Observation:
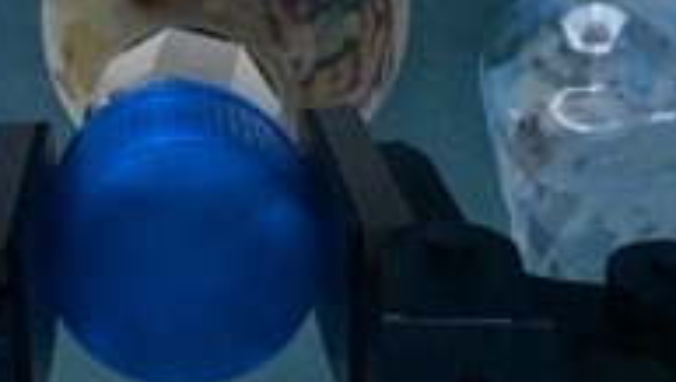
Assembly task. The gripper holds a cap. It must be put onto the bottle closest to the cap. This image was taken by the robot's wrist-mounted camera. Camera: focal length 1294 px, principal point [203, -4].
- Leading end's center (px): [180, 202]
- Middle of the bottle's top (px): [169, 164]
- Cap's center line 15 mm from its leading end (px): [185, 257]
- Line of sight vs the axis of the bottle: 28°
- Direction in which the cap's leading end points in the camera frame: [-0.06, -0.24, 0.97]
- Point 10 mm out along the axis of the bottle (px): [156, 203]
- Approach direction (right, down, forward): [0.13, -0.33, 0.94]
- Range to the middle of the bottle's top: 16.1 cm
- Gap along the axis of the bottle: 6 mm
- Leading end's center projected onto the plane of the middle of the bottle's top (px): [187, 178]
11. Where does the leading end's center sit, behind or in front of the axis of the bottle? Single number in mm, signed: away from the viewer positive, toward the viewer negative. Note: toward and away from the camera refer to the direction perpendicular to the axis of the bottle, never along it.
1
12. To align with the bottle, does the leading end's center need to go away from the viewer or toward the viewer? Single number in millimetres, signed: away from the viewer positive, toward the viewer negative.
-1
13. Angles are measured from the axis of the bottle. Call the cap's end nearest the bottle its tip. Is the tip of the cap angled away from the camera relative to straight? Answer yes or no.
yes
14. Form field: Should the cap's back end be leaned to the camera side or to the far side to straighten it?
The back end should be leaned 8° to the far side.
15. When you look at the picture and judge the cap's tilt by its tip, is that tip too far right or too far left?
The tip is too far left.
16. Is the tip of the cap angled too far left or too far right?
Too far left
